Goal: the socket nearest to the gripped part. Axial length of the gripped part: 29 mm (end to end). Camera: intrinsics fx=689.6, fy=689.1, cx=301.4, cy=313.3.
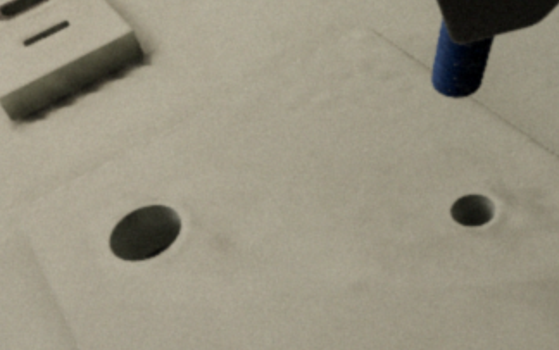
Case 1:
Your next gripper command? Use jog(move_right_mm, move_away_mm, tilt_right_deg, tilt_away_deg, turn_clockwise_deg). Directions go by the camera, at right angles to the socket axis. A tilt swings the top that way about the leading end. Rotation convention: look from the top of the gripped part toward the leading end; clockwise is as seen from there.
jog(2.4, 4.2, -12, 8, 0)
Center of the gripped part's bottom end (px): (456, 80)
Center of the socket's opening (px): (473, 209)
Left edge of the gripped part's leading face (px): (430, 78)
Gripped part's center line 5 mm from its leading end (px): (461, 55)
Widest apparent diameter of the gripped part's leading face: 51 px
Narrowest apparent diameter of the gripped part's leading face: 36 px
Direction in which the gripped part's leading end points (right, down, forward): [0.02, 0.47, 0.88]
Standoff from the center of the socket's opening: 34.6 mm
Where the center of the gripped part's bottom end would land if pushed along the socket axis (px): (461, 225)
